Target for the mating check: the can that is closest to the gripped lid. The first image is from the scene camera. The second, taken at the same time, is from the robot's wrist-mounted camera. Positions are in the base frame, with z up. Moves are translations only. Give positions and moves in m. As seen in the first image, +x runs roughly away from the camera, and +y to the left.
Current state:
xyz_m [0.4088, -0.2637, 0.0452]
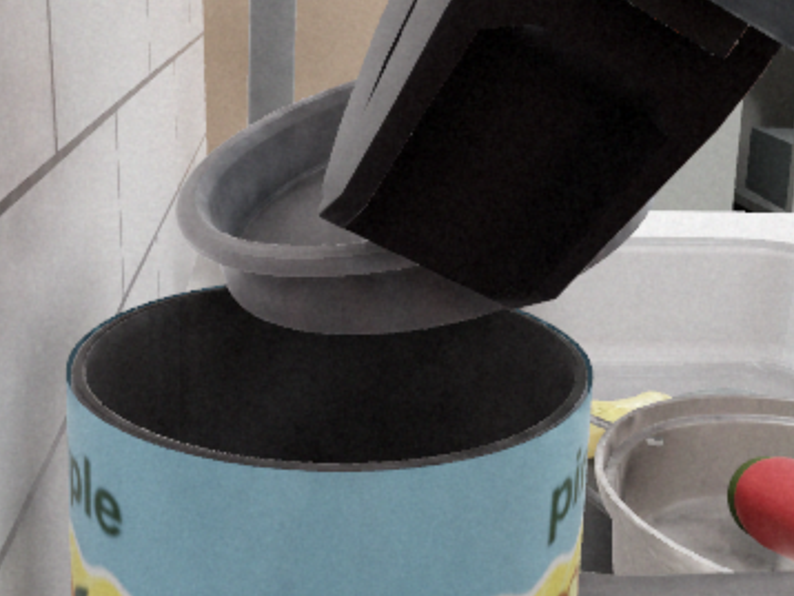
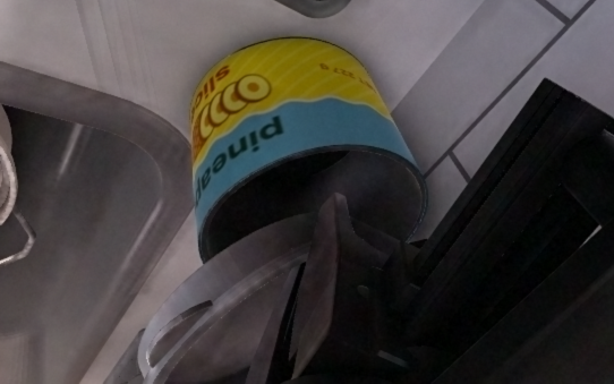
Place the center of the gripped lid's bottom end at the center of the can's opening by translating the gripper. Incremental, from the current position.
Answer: [-0.0131, 0.0128, -0.0153]
